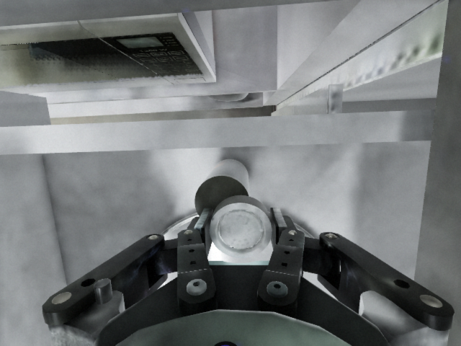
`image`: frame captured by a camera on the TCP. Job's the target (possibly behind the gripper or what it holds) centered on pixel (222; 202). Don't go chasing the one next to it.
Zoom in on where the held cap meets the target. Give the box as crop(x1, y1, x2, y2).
crop(140, 130, 300, 290)
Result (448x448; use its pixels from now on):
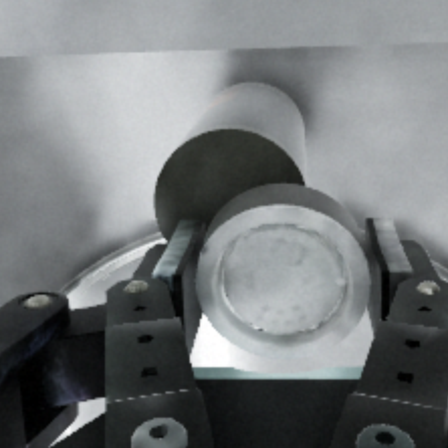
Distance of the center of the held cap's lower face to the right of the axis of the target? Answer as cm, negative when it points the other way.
+1.52
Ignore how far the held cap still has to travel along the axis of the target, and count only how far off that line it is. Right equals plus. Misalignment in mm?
15.2 mm
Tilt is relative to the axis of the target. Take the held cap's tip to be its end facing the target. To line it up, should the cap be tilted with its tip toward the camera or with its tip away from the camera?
Tilt it 7° with its tip away from the camera.
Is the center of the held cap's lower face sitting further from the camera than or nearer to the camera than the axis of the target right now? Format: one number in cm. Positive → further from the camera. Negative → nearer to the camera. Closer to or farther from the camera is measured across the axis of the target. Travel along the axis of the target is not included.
+0.89
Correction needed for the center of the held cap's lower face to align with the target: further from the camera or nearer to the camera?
Nearer
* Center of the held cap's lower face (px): [283, 258]
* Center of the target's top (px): [230, 204]
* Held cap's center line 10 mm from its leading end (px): [283, 279]
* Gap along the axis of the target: 0.89 cm
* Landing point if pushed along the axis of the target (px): [284, 244]
